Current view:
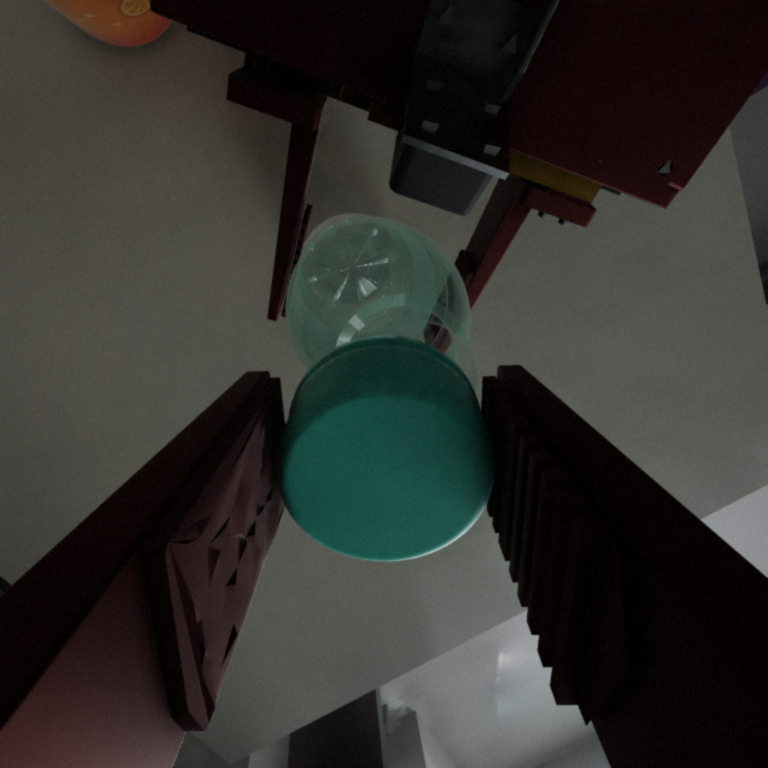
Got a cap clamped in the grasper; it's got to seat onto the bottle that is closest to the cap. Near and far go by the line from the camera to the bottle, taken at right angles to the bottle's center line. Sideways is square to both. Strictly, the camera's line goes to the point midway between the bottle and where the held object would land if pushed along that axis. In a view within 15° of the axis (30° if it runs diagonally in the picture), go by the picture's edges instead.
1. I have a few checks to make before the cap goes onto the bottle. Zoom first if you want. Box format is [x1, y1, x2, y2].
[170, 240, 520, 590]
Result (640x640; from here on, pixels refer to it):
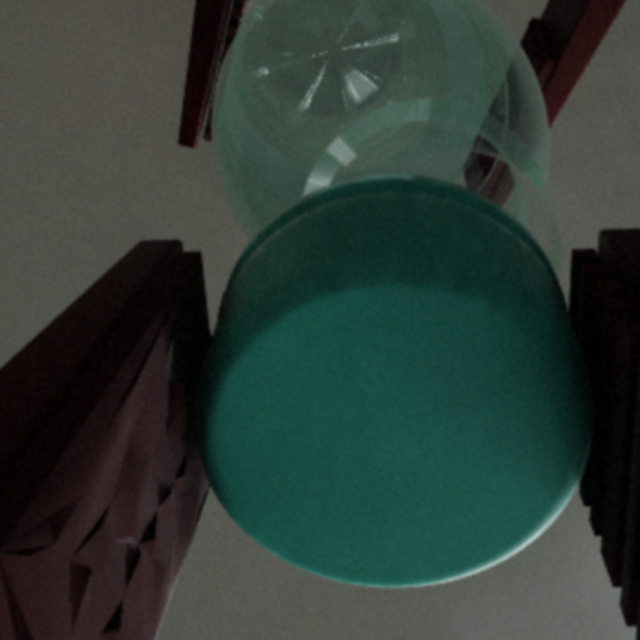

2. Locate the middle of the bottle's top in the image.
x=425, y=226

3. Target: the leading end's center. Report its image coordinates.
x=393, y=336

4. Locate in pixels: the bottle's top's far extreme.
x=467, y=330

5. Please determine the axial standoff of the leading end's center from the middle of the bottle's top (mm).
32.2 mm

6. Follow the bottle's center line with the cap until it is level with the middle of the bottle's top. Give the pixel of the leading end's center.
x=361, y=230

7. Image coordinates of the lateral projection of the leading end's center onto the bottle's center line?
x=480, y=329

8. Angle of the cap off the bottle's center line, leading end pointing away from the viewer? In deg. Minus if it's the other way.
-2

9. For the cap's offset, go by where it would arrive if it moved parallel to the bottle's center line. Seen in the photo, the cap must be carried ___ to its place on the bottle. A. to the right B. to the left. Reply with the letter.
A

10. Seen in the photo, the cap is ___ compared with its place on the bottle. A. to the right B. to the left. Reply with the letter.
B

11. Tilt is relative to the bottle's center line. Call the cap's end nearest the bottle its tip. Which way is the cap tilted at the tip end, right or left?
Right

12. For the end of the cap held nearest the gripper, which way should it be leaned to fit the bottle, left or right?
right
